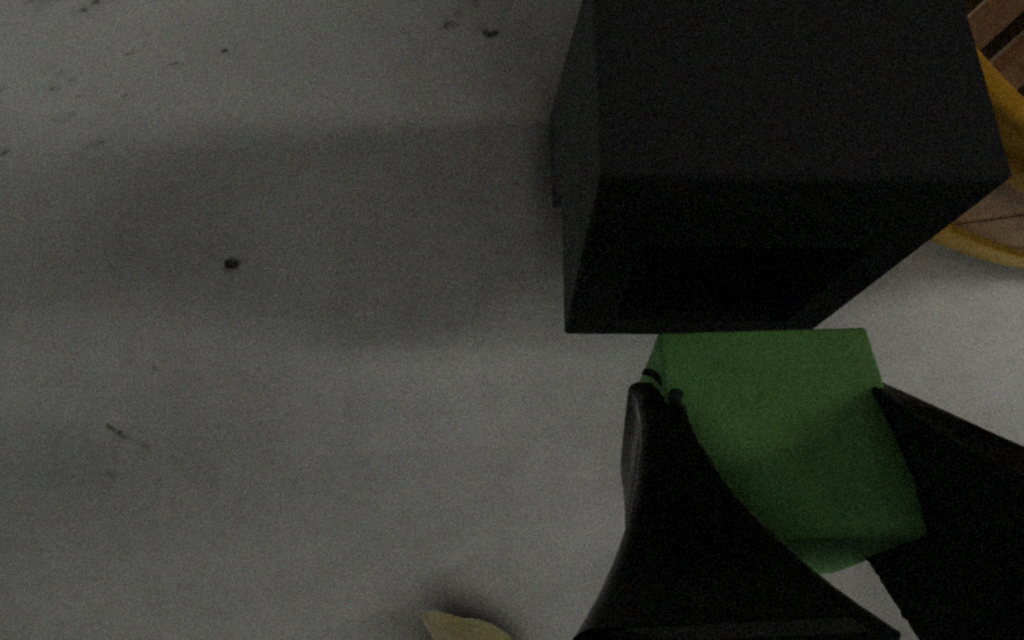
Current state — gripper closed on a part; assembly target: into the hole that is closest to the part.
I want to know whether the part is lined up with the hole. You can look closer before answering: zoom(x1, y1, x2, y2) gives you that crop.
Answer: zoom(530, 120, 980, 570)
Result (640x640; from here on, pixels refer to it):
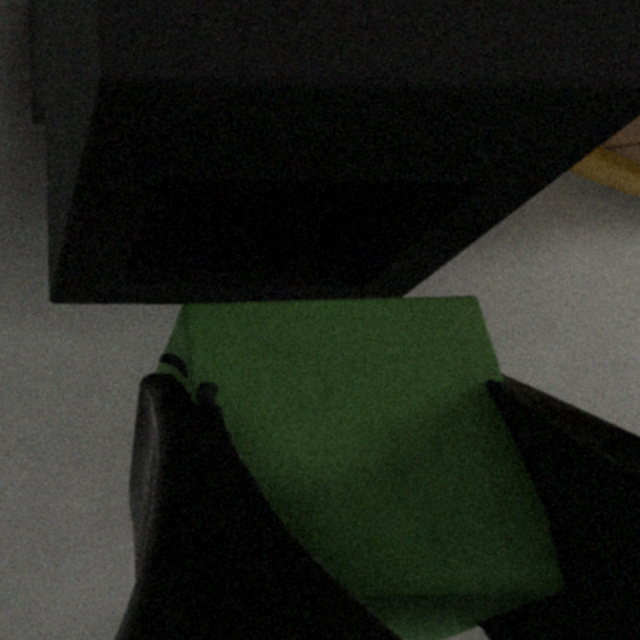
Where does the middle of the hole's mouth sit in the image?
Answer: (277, 240)
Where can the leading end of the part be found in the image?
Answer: (288, 357)
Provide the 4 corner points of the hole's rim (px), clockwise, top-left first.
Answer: (162, 179), (488, 181), (366, 286), (117, 285)
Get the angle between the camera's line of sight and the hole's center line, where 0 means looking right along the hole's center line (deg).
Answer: 68.7°
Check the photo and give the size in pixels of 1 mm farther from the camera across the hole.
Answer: 2.7
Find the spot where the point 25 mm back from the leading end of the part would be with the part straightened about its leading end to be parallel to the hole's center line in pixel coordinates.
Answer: (309, 556)
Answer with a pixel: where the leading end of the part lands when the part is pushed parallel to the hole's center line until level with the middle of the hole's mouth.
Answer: (275, 241)
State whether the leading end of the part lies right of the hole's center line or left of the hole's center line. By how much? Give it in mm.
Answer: left, 0.3 mm
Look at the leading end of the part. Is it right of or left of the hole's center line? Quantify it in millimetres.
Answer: left, 0.3 mm
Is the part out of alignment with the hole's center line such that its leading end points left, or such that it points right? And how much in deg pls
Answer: left, 5.8°
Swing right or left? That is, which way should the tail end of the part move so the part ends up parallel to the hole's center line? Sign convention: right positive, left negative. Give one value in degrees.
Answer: -5.8
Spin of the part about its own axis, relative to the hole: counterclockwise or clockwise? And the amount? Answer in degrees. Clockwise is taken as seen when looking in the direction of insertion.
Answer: clockwise, 0.6°
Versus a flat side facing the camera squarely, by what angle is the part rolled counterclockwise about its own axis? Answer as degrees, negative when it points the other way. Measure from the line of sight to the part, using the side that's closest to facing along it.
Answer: -21.3
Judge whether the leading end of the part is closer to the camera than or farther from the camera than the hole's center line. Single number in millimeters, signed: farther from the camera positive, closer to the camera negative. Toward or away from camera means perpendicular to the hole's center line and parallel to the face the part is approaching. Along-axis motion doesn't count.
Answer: 0.5
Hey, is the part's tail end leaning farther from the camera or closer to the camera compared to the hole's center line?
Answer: closer
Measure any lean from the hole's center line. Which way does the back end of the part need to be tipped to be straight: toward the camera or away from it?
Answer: The back end needs to be tipped away from the camera.
